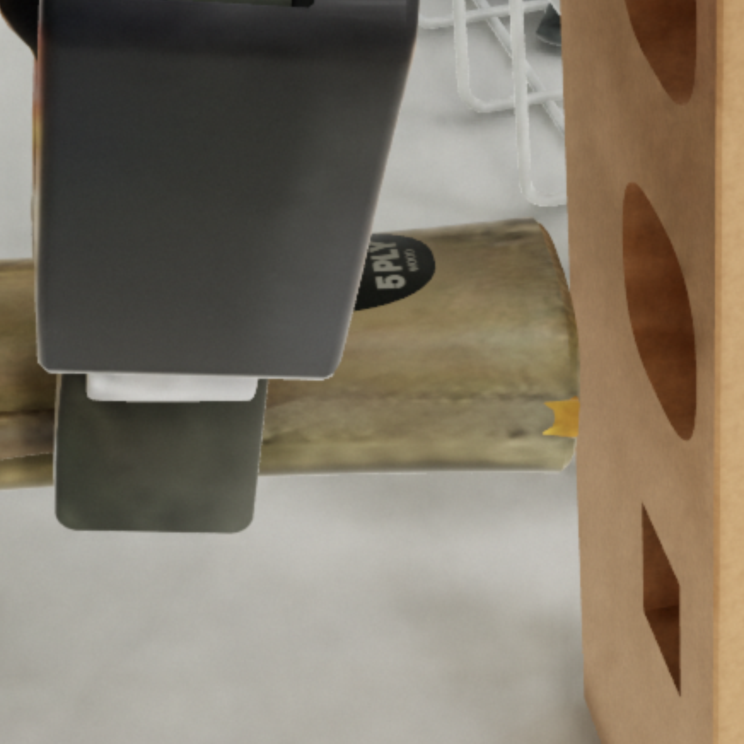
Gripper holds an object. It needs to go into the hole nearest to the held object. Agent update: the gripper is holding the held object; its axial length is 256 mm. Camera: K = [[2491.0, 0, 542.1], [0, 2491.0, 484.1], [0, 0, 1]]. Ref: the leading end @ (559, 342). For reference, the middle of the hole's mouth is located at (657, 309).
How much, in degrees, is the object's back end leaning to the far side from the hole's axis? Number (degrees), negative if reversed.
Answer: +1
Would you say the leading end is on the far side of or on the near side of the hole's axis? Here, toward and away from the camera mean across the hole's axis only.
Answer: Near side
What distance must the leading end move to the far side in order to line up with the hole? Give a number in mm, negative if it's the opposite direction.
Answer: +3.3
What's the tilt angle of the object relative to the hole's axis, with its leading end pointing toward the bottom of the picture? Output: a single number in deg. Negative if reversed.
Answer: +6
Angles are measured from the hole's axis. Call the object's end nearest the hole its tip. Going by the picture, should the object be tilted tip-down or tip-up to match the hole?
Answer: tip-up
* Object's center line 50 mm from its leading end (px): (142, 359)
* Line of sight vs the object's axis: 81°
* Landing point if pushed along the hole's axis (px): (666, 326)
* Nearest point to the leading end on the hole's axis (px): (552, 326)
